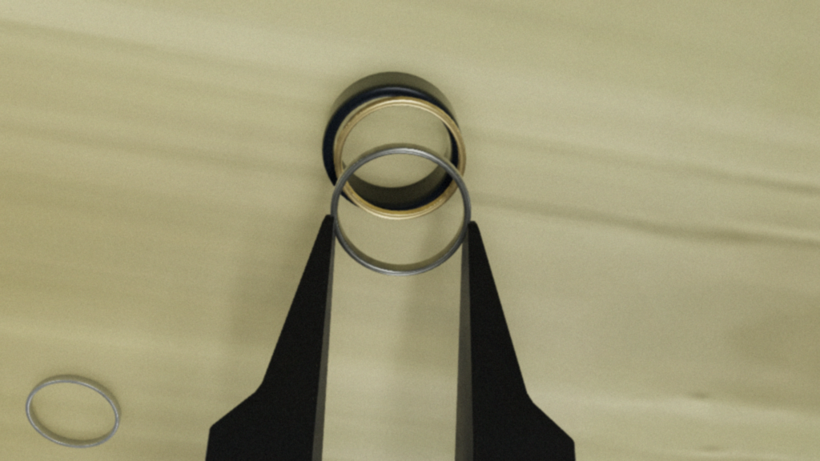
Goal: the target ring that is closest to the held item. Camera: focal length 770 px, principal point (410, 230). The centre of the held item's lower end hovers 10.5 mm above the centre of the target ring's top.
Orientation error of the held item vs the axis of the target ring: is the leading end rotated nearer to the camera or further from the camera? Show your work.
Leading end at (400, 208)
10 mm back along its center line: (400, 236)
If it were straight, that would be at (402, 241)
The difference has a component of 4.9 px nearer to the camera
At about 6.2 px/mm, that's 4.9 / 6.2 = 0.8 mm
Its tail end leans asin(0.8 / 10) = 5° that way, so its leading end points further from the camera
=> further
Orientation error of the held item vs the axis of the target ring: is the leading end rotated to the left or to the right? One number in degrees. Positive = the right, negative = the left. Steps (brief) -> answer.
Leading end at (400, 208)
10 mm back along its center line: (400, 236)
If it were straight, that would be at (402, 241)
The difference has a component of 1.4 px to the left
At about 7.16 px/mm, that's 1.4 / 7.16 = 0.2 mm
Its tail end leans asin(0.2 / 10) = 1° that way, so its leading end points to the right
=> 1
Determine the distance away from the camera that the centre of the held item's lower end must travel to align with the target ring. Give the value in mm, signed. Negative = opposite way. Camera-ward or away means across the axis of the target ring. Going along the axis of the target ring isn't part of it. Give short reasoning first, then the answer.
Leading end at (400, 208), target ring at (400, 162)
Gap along the axis ≈ 10.5 mm
Pushed straight on, it lands at (399, 178)
Its miss has a component of 15.5 px further from the camera
Scale that way ≈ 5.61 px/mm
Offset = 15.5 / 5.61 = 2.8 mm
=> -2.8
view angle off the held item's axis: 23°
